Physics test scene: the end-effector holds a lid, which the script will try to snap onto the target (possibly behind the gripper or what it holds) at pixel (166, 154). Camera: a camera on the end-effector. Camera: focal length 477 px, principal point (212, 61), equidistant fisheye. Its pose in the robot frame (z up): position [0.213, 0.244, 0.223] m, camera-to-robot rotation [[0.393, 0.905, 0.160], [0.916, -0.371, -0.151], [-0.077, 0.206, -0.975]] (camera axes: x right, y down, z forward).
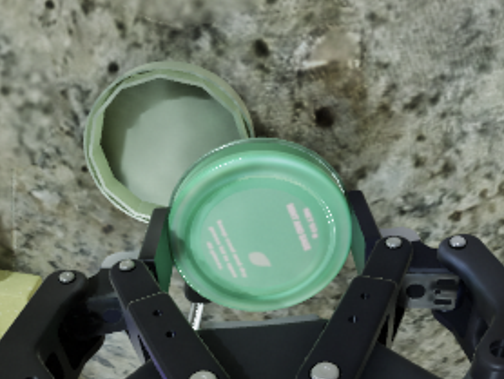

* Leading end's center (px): (259, 223)
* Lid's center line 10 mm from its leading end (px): (260, 236)
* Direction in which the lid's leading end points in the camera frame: [0.07, -0.18, 0.98]
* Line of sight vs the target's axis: 25°
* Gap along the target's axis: 3.1 mm
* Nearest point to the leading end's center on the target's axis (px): (164, 157)
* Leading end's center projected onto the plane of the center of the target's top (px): (259, 219)
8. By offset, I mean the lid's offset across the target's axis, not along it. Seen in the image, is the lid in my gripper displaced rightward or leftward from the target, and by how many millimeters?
Rightward, 39.9 mm
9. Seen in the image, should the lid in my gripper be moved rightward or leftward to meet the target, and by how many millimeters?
Leftward, 39.9 mm
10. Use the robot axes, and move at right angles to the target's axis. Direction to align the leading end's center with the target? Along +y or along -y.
-y
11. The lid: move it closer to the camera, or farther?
Closer
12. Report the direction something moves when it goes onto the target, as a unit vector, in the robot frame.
[0.00, 0.00, -1.00]
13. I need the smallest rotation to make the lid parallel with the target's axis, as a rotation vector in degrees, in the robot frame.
[1, 1, 0]
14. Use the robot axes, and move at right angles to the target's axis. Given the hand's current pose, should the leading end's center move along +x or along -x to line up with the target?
-x
